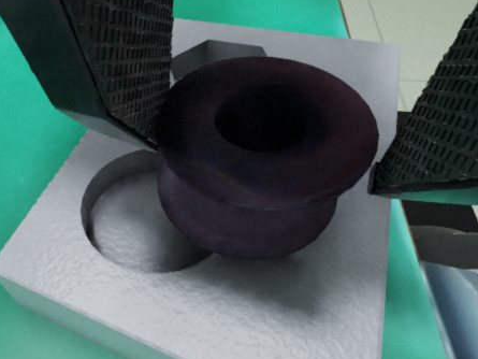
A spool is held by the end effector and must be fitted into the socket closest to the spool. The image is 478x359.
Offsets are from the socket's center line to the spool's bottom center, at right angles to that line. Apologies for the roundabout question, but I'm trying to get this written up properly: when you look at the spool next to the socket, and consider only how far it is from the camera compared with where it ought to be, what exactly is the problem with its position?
It's too close to the camera

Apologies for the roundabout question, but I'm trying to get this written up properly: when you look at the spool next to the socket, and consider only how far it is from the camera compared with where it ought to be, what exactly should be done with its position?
Move it farther from the camera

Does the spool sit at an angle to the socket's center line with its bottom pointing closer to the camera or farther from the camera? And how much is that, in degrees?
1° farther

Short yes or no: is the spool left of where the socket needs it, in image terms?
No

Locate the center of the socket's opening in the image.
(154, 203)

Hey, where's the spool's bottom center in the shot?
(241, 182)

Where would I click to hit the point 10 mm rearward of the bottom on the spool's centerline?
(253, 147)

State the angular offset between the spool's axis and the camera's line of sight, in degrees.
40

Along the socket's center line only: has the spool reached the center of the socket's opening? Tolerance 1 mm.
No

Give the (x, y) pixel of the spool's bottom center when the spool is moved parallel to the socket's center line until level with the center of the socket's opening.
(229, 217)

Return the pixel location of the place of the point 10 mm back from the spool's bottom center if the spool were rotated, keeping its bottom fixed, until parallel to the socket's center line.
(253, 146)

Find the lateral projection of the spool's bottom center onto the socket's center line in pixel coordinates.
(155, 168)
